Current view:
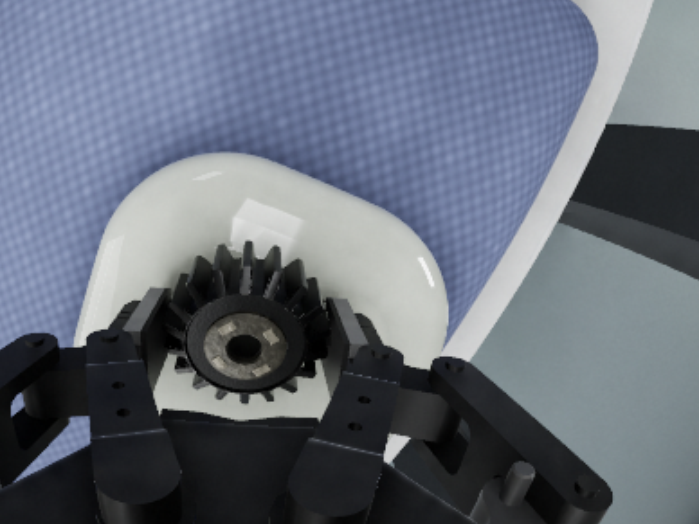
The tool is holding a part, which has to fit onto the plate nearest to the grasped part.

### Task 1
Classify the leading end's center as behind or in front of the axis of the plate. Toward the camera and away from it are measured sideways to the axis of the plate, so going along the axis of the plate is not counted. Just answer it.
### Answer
in front
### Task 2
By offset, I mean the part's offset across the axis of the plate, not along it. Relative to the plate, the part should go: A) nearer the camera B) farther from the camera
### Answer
B
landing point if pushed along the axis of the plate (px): (248, 304)
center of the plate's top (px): (257, 376)
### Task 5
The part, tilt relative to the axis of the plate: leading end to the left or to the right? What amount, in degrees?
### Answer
right, 0.1°
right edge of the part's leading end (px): (323, 312)
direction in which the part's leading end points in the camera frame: [0.02, -0.45, 0.89]
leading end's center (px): (247, 310)
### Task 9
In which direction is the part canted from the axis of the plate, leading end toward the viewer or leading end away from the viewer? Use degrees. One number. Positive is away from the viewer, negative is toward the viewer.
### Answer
-10.0
